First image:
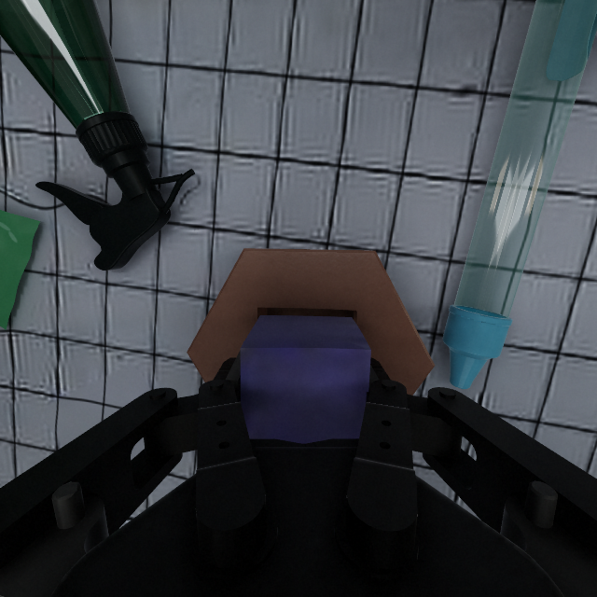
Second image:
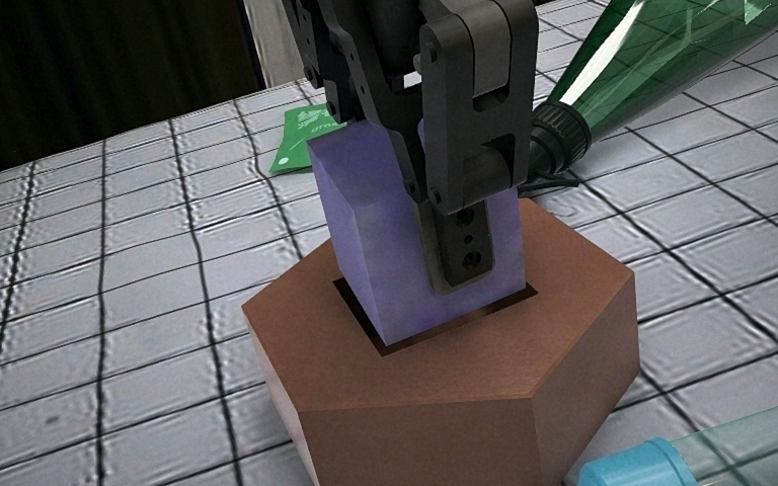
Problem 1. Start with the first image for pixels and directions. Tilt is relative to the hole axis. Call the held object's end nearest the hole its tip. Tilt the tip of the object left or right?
Right
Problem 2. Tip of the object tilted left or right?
Left
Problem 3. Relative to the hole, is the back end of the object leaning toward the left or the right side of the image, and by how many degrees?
Toward the right side, 7 degrees
